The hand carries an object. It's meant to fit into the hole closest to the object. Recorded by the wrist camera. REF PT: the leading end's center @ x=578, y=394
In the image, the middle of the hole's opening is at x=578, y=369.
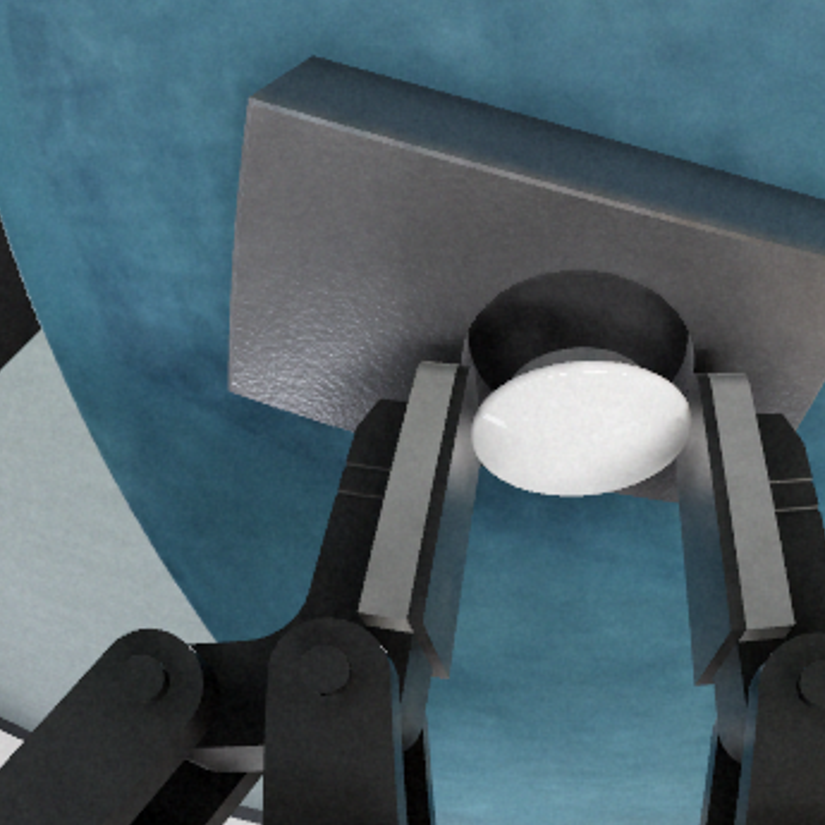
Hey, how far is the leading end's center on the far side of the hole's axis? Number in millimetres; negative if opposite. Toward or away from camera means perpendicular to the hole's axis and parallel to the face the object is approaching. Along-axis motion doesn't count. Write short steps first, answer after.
Leading end at x=578, y=394, hole at x=578, y=369
Gap along the axis ≈ 4.8 mm
Pushed straight in, it lands at x=577, y=373
Its miss has a component of 3.3 px farther from the camera
Scale that way ≈ 5.47 px/mm
Offset = 3.3 / 5.47 = 0.6 mm
So: 0.6
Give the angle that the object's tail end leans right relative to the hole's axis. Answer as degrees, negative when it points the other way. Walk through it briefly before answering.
Leading end at x=578, y=394
10 mm back along its center line: x=584, y=453
If it were straight, that would be at x=578, y=444
The difference has a component of 5.7 px right
At about 7.96 px/mm, that's 5.7 / 7.96 = 0.7 mm
Its tail end leans asin(0.7 / 10) = 4° that way, so its leading end points left
So: 4
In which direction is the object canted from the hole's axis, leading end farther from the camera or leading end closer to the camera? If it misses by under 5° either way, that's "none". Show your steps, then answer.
If it were straight, the object would be seen about 40° from end-on
It's seen about 51° from end-on
Its tail end leans 51 - 40 = 11° farther from the camera, so its leading end points closer to the camera
So: closer
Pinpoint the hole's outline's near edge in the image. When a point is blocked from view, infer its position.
x=577, y=270
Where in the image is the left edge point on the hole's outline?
x=462, y=368
